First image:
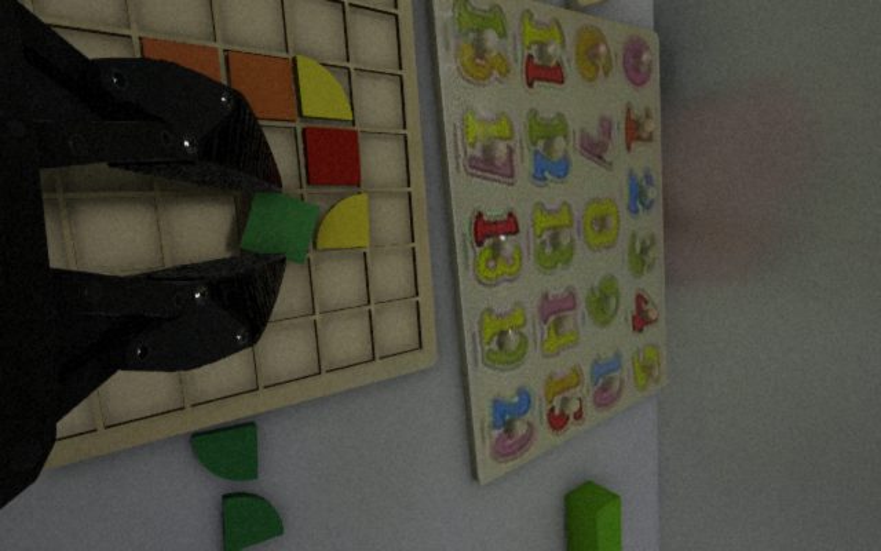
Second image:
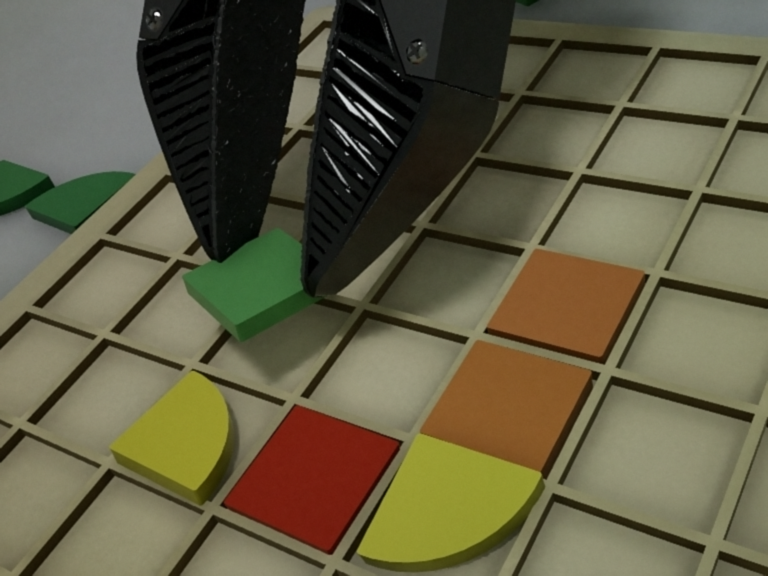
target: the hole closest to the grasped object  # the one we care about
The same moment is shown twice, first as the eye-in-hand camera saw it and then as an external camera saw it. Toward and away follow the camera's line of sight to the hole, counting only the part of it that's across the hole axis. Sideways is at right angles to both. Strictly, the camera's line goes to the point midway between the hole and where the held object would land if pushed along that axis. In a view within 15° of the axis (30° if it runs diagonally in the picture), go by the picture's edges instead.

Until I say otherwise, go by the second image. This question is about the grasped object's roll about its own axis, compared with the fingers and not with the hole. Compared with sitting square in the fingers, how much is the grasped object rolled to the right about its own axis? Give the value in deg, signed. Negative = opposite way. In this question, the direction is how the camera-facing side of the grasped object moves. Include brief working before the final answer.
Across its leading end, its midline runs from (212, 316) to (310, 264)
Square in the fingers, that would run from (224, 323) to (299, 259)
So it's rolled about 18° to the left
Answer: -18
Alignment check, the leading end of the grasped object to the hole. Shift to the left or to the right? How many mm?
Left, 1.1 mm
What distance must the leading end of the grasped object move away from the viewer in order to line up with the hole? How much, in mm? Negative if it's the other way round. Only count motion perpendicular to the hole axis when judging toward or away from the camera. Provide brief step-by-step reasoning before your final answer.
The second image: leading end at (263, 290), hole at (277, 334)
The first image: leading end at (280, 226), hole at (276, 225)
Let g be the gap along the axis, d the offset away from the second image's camera, and s the offset to the right in the second image
s ≈ 1.1 mm
In the second image it looks 10.6 mm out along the axis: 0.73 g + 0.68 d = 10.6
In the first image it looks 1.4 mm out along the axis: 0.27 g - 0.6 d - 0.75 s = 1.4
Solving: g = 12.7 mm, d = 2.0 mm
Answer: -2.0
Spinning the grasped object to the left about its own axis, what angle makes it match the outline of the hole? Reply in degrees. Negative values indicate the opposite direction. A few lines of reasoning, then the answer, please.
Across its leading end, its midline runs from (212, 316) to (310, 264)
Matched to the hole, that would run from (226, 324) to (296, 258)
So it's rolled about 21° to the left
Answer: -21
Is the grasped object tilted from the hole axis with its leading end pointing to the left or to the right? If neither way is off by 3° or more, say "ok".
Left
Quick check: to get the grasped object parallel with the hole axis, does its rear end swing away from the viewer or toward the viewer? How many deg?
Toward, 5°
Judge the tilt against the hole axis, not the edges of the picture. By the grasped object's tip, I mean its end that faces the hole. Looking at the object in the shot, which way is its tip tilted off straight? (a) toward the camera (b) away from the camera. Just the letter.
a
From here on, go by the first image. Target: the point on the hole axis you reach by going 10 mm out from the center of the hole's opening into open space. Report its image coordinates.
(282, 224)
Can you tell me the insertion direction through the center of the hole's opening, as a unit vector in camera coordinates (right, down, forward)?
[-0.57, -0.07, 0.82]
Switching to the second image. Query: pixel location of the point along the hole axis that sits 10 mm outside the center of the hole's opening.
(264, 305)
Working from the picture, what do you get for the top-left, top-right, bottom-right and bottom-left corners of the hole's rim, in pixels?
(264, 281), (357, 306), (292, 394), (197, 362)
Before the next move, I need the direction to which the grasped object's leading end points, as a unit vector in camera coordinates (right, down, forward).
[0.15, 0.80, 0.58]
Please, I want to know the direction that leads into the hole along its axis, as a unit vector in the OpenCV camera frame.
[0.22, 0.70, 0.67]
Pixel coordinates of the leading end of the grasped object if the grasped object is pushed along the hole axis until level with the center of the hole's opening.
(279, 327)
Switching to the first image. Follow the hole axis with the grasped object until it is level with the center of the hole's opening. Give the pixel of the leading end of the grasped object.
(271, 227)
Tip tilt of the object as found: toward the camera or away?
As found, the tip is tilted 9° away from the camera.
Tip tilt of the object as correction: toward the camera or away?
As correction, the tip should be tilted 9° toward the camera.
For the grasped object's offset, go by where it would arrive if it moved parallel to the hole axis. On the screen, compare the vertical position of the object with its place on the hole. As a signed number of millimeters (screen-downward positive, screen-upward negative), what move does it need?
-0.7 mm
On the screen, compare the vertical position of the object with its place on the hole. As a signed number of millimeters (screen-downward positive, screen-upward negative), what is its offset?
+0.7 mm
